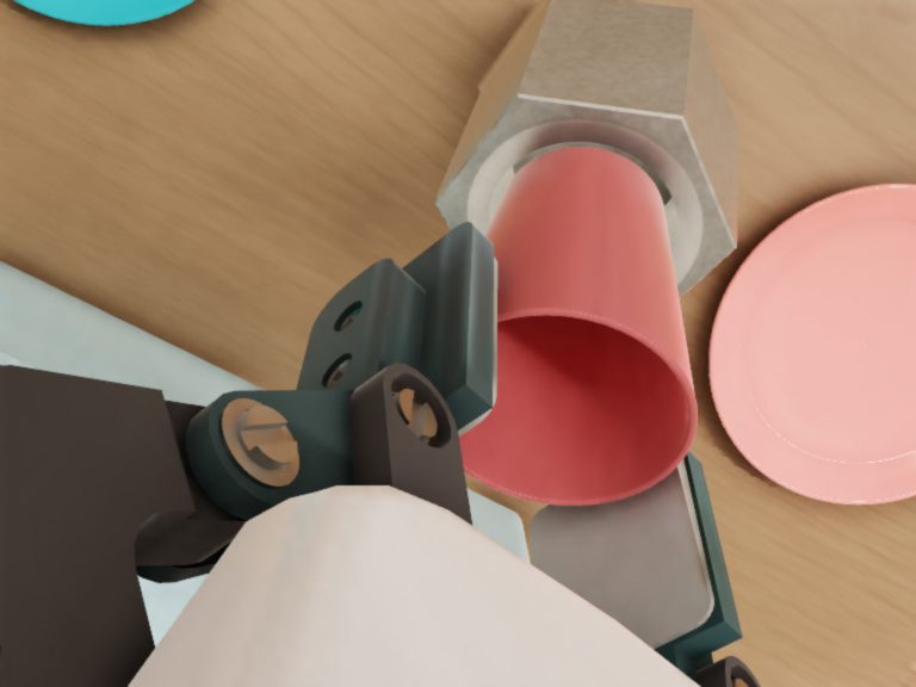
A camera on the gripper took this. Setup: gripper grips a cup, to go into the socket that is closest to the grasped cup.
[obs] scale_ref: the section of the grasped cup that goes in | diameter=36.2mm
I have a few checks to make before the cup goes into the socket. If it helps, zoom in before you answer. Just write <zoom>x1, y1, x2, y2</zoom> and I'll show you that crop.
<zoom>340, 20, 820, 500</zoom>
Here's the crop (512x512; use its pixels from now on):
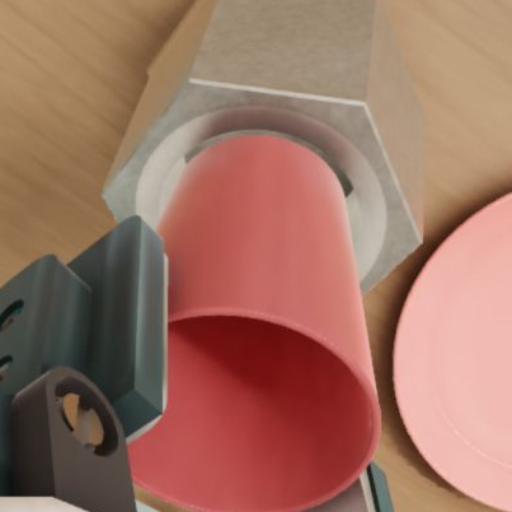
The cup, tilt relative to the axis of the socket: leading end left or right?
left
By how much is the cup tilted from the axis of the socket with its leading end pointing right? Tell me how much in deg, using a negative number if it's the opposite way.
-3
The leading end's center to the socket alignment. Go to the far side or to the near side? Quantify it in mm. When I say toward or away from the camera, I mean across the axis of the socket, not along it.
far side, 7.0 mm
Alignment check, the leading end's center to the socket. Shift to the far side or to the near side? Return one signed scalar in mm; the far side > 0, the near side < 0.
+7.0
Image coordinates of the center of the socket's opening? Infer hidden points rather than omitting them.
(257, 219)
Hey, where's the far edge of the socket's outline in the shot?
(241, 296)
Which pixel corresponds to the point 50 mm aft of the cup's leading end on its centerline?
(232, 407)
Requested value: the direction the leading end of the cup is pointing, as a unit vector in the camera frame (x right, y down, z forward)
[0.16, -0.66, 0.74]
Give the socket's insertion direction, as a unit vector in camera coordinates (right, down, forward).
[0.21, -0.64, 0.74]
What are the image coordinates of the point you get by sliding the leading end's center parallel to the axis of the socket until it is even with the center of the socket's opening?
(262, 187)
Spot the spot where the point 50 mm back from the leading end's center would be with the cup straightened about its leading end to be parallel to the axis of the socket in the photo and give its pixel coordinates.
(216, 402)
